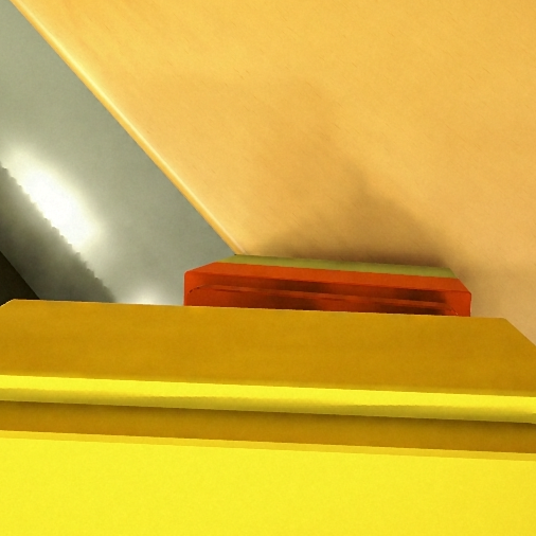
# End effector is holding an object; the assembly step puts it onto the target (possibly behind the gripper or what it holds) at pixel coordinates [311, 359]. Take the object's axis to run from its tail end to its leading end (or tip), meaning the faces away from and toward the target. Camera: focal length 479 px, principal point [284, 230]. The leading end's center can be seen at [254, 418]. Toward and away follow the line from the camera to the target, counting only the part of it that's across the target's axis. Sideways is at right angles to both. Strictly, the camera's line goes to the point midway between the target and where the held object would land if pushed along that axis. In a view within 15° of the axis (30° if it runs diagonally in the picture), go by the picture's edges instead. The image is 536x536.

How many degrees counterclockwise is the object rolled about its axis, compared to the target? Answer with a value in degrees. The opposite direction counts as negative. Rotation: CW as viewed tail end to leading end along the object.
-1
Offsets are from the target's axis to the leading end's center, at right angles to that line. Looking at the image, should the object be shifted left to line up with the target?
No
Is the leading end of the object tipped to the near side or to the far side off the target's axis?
near side
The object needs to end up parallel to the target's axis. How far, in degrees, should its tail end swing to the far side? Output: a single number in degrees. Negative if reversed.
-2
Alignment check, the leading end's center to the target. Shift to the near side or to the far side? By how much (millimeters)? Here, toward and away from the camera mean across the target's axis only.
2.8 mm to the far side
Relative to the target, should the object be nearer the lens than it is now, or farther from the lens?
Farther
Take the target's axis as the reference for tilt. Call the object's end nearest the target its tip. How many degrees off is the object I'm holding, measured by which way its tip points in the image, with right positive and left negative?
-14°
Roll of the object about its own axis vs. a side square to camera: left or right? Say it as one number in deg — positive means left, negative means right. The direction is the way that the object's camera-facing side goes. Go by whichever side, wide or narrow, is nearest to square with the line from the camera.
7
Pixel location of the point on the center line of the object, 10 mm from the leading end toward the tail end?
[246, 469]
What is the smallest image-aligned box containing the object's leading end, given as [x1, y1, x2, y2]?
[10, 297, 507, 529]
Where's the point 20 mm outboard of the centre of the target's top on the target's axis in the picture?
[292, 396]
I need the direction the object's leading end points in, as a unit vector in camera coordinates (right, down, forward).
[0.03, -0.20, 0.98]
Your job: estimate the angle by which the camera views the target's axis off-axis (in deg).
21
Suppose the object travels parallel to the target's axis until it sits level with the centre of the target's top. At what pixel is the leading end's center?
[304, 340]
